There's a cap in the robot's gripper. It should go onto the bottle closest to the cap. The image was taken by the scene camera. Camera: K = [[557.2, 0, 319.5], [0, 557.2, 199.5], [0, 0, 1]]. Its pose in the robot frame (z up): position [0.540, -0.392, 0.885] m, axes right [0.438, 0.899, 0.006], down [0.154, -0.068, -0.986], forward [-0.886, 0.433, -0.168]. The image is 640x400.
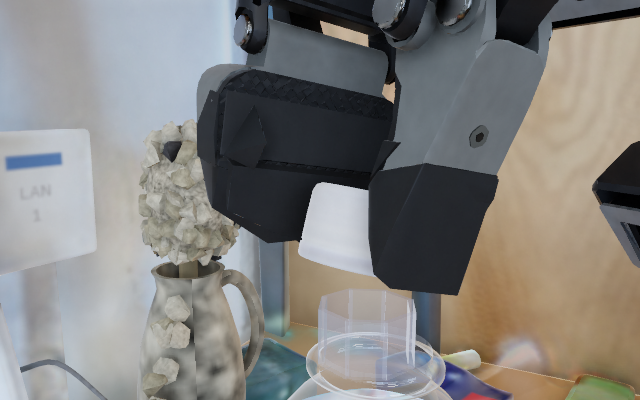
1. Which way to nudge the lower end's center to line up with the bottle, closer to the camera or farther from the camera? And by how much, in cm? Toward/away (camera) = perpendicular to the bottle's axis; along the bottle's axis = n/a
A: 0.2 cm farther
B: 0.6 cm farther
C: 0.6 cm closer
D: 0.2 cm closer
A

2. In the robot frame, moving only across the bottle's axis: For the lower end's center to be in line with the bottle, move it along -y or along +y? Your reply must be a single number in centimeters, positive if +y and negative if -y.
+0.2

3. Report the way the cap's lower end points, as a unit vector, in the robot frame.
[0.05, -0.25, -0.97]

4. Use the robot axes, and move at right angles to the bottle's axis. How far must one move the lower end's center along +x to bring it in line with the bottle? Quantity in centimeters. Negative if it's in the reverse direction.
0.0

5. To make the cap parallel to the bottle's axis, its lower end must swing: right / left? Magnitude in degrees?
11 degrees right

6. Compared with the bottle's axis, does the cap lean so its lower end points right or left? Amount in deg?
11 degrees left

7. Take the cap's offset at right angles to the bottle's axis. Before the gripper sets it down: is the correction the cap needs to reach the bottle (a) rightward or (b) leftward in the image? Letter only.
a

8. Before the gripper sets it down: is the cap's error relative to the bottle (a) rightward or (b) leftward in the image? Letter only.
b

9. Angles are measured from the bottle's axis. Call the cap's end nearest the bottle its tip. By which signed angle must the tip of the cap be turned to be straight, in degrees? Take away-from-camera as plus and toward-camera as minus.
+10°

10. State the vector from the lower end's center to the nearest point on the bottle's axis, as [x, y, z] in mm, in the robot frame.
[-0.4, 2.5, 0.0]

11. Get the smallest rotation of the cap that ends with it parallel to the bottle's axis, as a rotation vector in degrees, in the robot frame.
[14, 3, 0]
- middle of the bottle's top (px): (366, 304)
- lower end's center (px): (359, 266)
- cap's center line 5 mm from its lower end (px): (364, 245)
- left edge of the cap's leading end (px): (297, 252)
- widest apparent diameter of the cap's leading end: 128 px
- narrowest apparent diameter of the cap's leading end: 14 px
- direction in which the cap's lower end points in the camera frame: [-0.21, 0.98, 0.01]
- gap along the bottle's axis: 1.0 cm
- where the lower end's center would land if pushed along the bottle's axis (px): (358, 306)
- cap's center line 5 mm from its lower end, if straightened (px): (360, 245)
